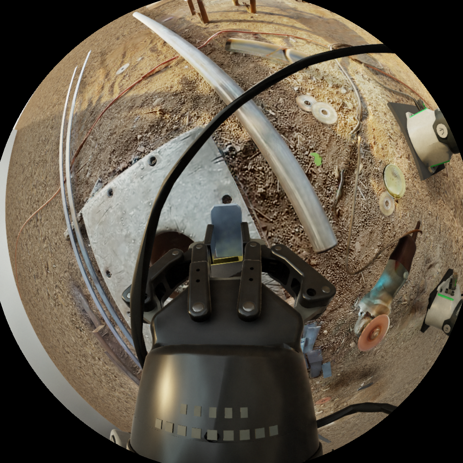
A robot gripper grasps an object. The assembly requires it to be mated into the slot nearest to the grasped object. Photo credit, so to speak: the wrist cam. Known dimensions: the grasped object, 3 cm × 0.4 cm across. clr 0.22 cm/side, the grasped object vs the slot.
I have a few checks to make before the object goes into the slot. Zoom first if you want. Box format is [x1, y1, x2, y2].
[180, 200, 280, 300]
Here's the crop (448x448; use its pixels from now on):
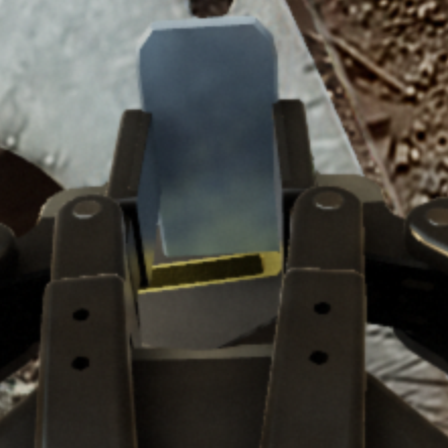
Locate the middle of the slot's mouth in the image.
(198, 272)
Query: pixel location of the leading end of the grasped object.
(223, 248)
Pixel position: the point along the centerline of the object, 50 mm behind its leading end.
(207, 77)
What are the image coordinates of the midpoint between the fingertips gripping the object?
(215, 137)
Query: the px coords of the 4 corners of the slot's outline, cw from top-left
(135, 270), (264, 253), (265, 273), (132, 291)
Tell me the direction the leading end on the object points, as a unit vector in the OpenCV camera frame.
[0.06, 0.82, 0.58]
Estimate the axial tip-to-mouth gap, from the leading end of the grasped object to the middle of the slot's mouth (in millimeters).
6 mm
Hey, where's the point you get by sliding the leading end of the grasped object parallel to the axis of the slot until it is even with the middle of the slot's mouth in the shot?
(226, 265)
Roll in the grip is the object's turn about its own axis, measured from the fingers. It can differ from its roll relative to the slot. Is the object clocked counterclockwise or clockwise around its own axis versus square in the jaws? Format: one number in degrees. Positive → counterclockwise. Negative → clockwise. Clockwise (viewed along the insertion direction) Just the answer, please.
0
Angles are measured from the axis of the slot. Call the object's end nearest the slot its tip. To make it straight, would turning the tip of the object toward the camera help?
Yes
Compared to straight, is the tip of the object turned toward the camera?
No
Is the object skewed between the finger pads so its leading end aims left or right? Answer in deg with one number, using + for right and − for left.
1
